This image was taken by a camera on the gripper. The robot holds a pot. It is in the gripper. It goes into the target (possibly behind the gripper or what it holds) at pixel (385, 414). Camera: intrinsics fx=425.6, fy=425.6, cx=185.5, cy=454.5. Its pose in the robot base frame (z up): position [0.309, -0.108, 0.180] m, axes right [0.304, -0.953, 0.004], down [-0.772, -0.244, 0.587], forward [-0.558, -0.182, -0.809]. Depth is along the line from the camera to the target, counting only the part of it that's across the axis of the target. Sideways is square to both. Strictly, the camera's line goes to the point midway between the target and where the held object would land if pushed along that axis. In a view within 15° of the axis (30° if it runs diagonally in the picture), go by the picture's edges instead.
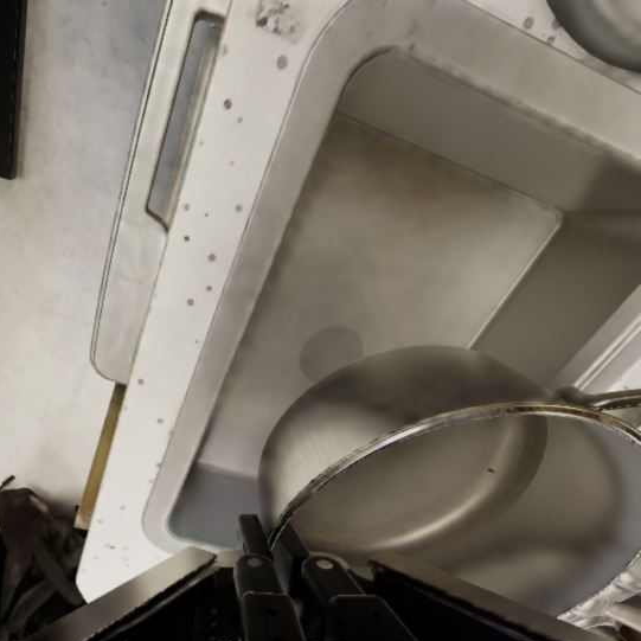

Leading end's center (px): (382, 458)
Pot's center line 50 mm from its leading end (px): (430, 540)
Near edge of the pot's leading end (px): (326, 380)
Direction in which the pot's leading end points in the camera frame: [0.01, -0.60, 0.80]
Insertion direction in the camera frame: [0.00, -0.59, 0.81]
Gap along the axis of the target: 17.7 mm
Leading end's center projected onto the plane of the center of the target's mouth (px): (369, 437)

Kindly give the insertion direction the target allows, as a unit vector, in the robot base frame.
[0.00, 0.00, -1.00]

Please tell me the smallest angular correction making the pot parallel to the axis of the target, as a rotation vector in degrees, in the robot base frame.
[0, 1, 0]

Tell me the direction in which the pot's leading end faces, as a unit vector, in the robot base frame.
[0.02, -0.01, -1.00]

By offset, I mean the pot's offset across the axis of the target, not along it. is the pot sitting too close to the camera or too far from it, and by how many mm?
too far from the camera, 7.1 mm

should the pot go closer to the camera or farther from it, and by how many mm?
closer to the camera, 7.1 mm

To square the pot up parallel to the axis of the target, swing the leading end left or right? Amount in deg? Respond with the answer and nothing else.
Left, 1 deg

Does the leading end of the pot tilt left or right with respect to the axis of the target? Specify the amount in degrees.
Right, 1 deg
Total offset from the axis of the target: 14.1 mm
